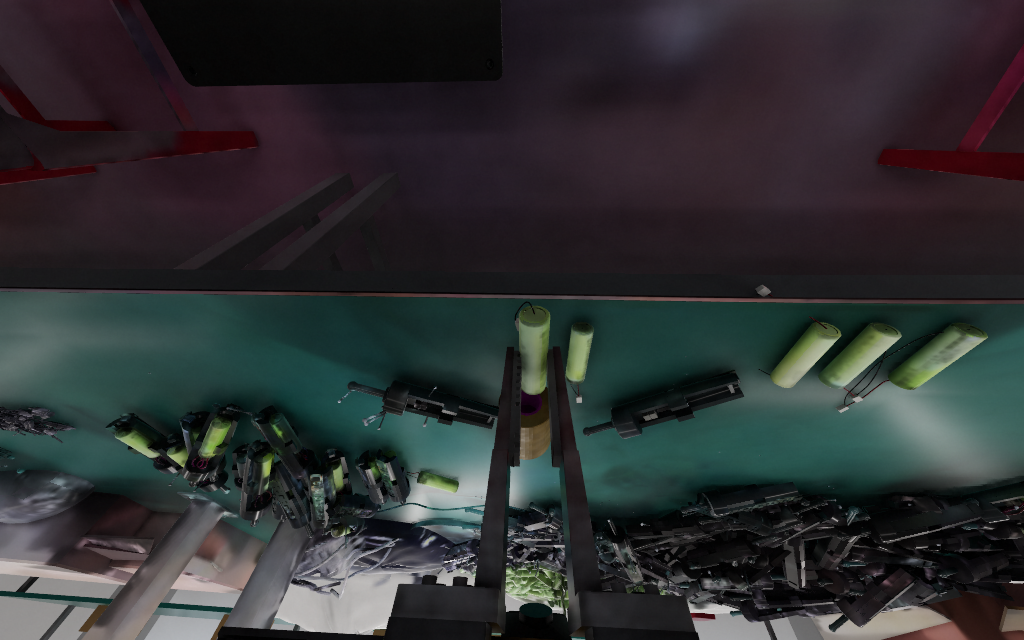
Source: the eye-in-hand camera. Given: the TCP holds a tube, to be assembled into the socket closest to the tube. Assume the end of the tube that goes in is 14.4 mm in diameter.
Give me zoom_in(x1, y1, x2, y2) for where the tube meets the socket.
zoom_in(430, 310, 580, 460)
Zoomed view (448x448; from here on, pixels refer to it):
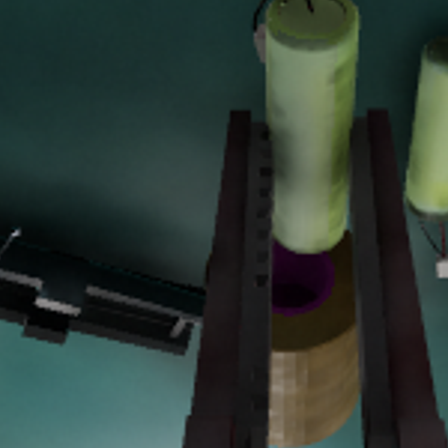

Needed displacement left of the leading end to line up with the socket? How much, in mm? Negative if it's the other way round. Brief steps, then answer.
Leading end at (307, 226), socket at (288, 273)
Gap along the axis ≈ 10.5 mm
Pushed straight in, it lands at (306, 258)
Its miss has a component of 17.4 px right
Scale that way ≈ 5.12 px/mm
Offset = 17.4 / 5.12 = 3.4 mm
Final answer: 3.4

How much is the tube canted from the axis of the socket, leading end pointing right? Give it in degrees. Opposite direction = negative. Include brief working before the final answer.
Leading end at (307, 226)
50 mm back along its center line: (311, 20)
If it were straight, that would be at (314, 26)
The difference has a component of 2.6 px left
At about 6.52 px/mm, that's 2.6 / 6.52 = 0.4 mm
Its rear end leans asin(0.4 / 50) = 0° that way
Final answer: 0

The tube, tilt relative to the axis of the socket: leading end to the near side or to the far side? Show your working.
If it were straight, the tube would be seen about 37° from end-on
It's seen about 38° from end-on
Its rear end leans 38 - 37 = 1° to the far side, so its leading end points to the near side
Final answer: near side

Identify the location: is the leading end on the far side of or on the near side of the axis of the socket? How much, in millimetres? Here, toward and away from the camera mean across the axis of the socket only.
3.6 mm to the far side

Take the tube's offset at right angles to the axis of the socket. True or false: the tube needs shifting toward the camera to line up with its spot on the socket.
True
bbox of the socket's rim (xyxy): [249, 241, 327, 308]
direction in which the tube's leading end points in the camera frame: [0.03, 0.77, 0.63]
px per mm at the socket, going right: 5.1
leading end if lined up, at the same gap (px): (288, 241)
